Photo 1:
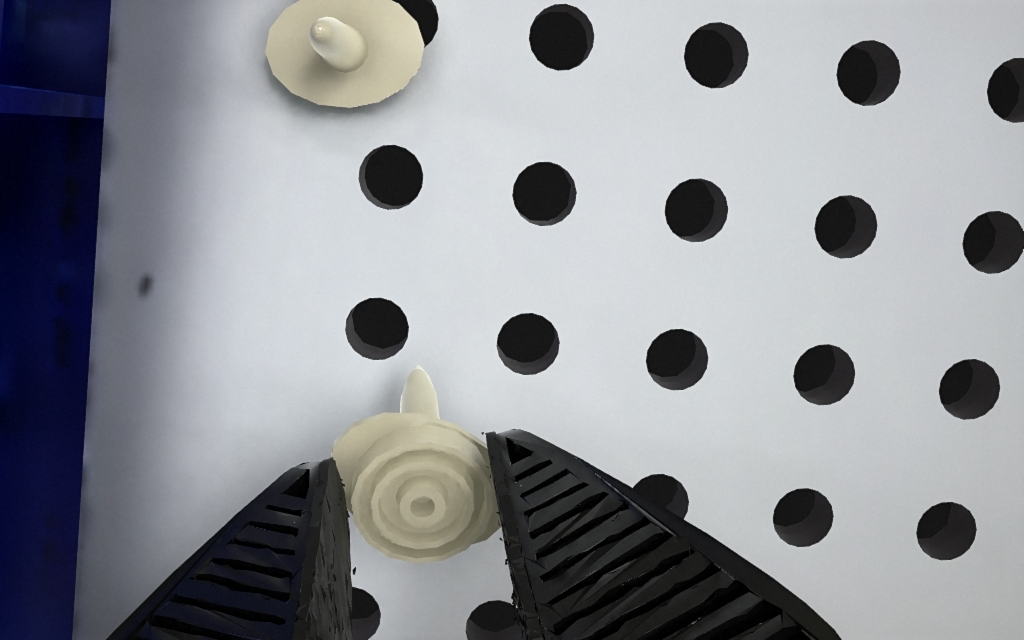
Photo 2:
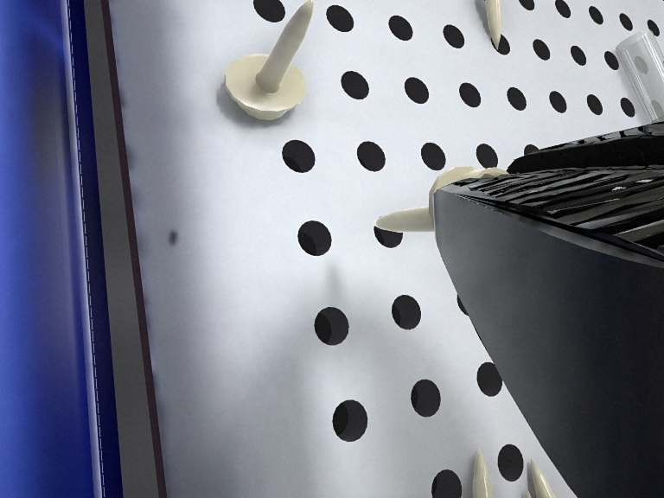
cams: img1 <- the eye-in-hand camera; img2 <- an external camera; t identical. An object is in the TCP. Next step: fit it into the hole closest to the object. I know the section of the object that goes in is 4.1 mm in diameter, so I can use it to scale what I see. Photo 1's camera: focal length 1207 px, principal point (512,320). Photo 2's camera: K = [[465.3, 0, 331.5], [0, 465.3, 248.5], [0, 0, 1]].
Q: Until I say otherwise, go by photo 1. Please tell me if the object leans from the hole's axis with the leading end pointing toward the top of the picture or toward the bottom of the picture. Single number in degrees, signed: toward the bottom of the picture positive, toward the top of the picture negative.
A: -15
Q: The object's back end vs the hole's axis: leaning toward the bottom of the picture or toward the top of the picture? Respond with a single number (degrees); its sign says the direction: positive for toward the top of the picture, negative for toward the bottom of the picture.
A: -15
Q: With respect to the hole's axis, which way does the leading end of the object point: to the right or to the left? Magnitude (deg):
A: 3° left
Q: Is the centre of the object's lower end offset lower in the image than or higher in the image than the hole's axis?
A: lower
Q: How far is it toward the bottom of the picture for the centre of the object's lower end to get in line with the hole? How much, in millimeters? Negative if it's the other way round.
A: -3
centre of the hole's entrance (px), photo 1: (377,328)
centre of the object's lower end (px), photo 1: (417,364)
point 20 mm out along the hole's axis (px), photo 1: (366,350)
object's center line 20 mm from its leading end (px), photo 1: (420,430)
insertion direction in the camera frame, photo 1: [-0.03, -0.15, 0.99]
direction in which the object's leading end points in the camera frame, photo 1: [-0.09, -0.40, 0.91]
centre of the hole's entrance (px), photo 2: (314,238)
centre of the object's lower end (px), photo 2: (370,223)
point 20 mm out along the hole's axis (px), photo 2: (347,215)
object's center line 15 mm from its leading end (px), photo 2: (410,220)
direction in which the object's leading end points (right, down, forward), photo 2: [-0.53, 0.00, 0.85]
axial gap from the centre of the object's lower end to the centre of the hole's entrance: 17 mm
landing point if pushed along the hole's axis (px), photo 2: (340,242)
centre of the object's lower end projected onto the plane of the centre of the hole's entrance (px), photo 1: (422,344)
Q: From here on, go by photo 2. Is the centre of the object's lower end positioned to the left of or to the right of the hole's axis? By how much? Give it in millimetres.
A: 8 mm right
